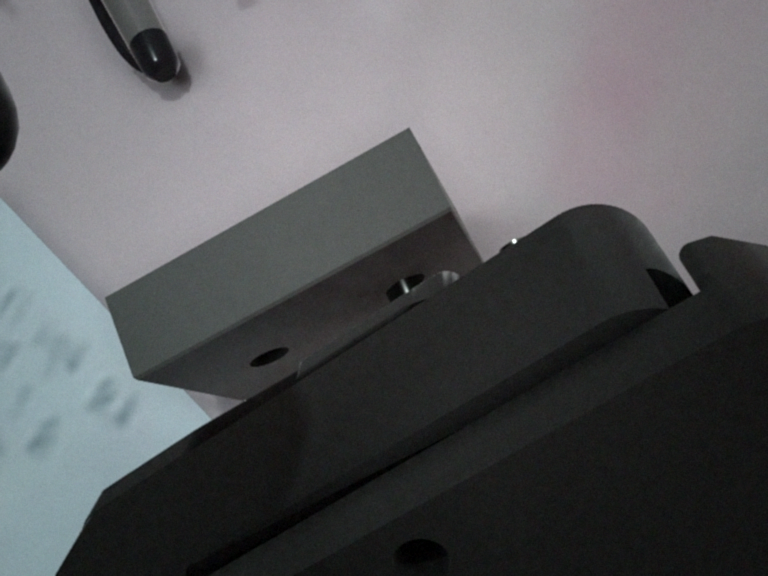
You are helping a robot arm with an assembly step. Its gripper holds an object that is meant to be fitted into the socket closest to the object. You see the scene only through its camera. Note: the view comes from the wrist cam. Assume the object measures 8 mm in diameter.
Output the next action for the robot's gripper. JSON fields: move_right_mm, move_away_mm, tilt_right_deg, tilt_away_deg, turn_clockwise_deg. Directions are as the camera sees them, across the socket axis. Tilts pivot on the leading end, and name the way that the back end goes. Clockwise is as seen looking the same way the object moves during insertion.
{"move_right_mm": 0.3, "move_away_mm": 1.5, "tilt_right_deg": 0, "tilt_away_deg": 6, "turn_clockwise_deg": 0}
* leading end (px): [403, 285]
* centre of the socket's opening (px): [405, 285]
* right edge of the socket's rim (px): [425, 275]
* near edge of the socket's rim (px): [402, 279]
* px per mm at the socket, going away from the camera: 1.5
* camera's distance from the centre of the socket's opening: 16.6 cm
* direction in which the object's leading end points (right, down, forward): [-0.40, -0.82, 0.41]
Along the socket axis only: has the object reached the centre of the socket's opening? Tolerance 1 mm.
yes
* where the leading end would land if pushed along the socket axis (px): [402, 283]
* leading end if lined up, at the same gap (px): [406, 287]
